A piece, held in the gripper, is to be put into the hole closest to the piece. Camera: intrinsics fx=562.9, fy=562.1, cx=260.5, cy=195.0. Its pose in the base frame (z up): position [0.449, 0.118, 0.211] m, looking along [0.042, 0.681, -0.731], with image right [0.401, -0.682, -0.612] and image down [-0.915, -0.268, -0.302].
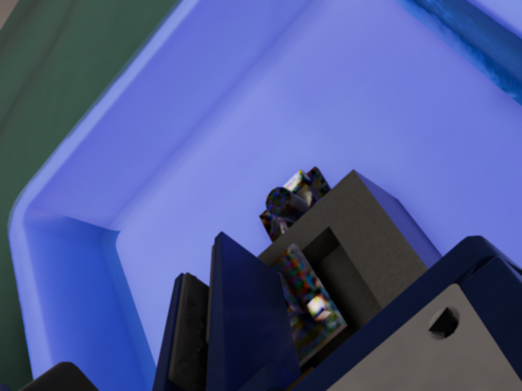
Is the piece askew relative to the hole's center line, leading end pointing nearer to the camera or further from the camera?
nearer
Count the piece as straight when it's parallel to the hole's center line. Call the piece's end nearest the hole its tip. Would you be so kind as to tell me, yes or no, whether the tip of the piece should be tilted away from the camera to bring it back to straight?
Yes
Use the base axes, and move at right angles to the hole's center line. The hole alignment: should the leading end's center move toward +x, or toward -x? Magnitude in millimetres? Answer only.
8.8 mm +x
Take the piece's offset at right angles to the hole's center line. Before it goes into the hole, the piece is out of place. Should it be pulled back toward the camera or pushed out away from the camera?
Pulled back
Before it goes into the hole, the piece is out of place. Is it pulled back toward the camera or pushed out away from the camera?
Pushed out
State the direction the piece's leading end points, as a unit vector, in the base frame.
[-0.02, -0.04, -1.00]
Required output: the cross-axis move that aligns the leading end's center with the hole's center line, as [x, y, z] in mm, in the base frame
[8.8, -8.4, 0.0]
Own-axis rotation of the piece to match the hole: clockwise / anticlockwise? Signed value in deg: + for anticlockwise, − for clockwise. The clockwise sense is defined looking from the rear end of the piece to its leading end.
-2
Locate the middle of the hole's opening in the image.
(313, 303)
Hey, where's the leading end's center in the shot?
(284, 316)
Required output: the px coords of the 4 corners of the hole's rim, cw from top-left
(252, 293), (329, 226), (387, 315), (297, 386)
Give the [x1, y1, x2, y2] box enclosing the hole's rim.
[252, 226, 387, 386]
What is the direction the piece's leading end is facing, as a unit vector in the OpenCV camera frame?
[0.63, 0.33, 0.70]
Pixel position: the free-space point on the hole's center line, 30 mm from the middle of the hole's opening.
(262, 288)
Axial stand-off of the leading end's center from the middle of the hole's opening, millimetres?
1.4 mm
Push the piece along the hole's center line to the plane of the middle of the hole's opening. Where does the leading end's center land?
(287, 316)
